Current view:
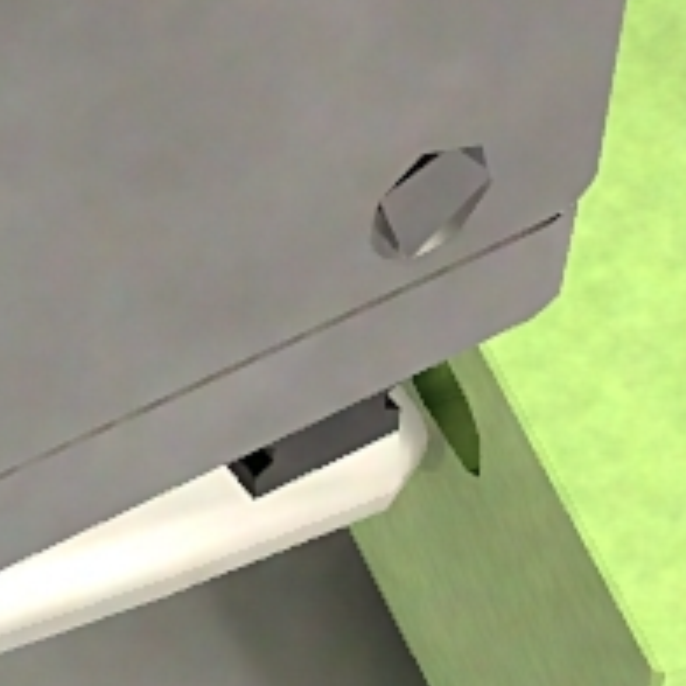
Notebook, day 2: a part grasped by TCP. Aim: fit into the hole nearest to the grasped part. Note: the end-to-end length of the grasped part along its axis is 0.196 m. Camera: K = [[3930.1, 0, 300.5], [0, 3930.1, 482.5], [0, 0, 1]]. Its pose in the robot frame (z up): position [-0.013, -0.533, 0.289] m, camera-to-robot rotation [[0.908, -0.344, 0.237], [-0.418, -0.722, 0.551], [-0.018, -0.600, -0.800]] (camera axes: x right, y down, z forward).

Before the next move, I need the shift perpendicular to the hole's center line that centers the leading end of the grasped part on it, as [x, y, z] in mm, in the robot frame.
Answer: [0.0, -0.4, 1.9]
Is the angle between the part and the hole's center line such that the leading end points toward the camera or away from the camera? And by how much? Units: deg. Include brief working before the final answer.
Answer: If it were straight, the part would be seen about 76° from end-on
It's seen about 60° from end-on
Its tail end leans 76 - 60 = 16° toward the camera, so its leading end points away from the camera
Answer: Away, 16°
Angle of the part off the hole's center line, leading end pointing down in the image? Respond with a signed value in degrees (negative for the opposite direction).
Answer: 0
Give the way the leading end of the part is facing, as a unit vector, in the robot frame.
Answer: [0.97, 0.12, -0.22]
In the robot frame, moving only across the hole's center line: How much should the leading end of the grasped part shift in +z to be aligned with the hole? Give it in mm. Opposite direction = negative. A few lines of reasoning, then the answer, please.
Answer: Move down in the image ≈ -0.8 mm, along [-0.02, -0.81, -0.59]
Move away from the camera ≈ -1.8 mm, along [0.02, 0.59, -0.81]
z: -0.8 × -0.59 + -1.8 × -0.81 = 1.9 mm
Answer: 1.9
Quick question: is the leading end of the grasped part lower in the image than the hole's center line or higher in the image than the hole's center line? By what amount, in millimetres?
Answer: Lower, 0.8 mm
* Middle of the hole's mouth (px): [425, 362]
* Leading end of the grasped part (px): [387, 386]
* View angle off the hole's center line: 75°
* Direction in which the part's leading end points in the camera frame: [0.83, -0.29, 0.47]
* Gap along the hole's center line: 3.0 mm
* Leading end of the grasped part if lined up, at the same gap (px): [390, 374]
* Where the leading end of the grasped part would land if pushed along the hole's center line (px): [422, 374]
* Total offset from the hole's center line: 2.0 mm
